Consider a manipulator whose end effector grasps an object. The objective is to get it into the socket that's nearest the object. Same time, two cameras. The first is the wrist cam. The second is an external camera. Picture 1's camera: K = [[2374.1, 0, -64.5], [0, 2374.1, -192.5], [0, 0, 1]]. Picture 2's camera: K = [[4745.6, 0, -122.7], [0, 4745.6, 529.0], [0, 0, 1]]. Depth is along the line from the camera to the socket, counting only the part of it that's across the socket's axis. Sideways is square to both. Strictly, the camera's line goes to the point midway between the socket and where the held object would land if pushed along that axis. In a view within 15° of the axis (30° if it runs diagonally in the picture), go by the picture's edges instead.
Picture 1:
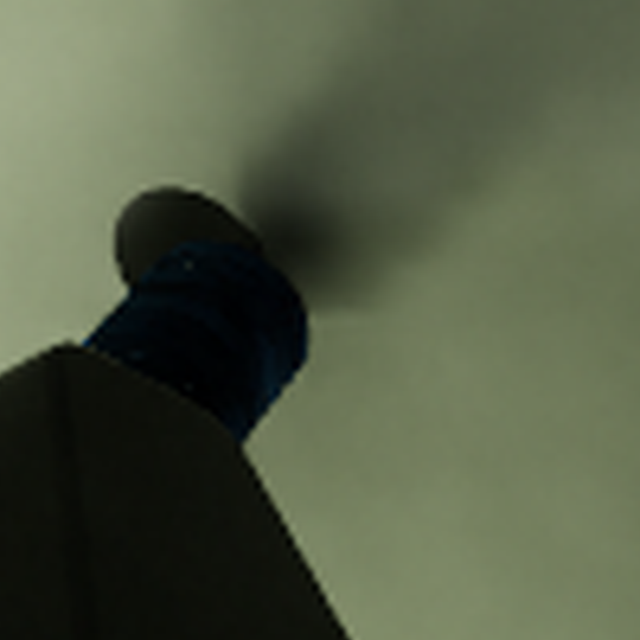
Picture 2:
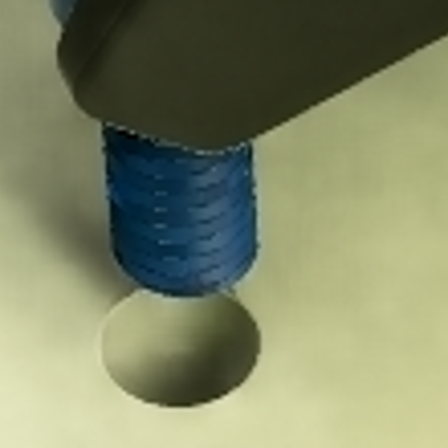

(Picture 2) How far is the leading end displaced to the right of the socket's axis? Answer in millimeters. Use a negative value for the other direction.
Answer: 0.5
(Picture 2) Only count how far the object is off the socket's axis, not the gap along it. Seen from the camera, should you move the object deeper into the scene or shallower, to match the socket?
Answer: Shallower
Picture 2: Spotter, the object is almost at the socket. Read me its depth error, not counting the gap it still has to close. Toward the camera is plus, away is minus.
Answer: -4.0 mm
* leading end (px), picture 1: [230, 311]
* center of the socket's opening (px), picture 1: [192, 270]
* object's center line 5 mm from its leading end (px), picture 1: [186, 365]
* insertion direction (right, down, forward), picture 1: [0.56, -0.37, 0.75]
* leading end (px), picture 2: [185, 249]
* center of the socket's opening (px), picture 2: [179, 342]
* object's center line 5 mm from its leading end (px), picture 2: [181, 187]
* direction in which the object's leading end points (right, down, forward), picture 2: [0.10, 0.65, 0.75]
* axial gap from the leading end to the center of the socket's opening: 3.5 mm
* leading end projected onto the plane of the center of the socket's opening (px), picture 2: [186, 287]
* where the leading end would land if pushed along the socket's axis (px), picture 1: [263, 274]
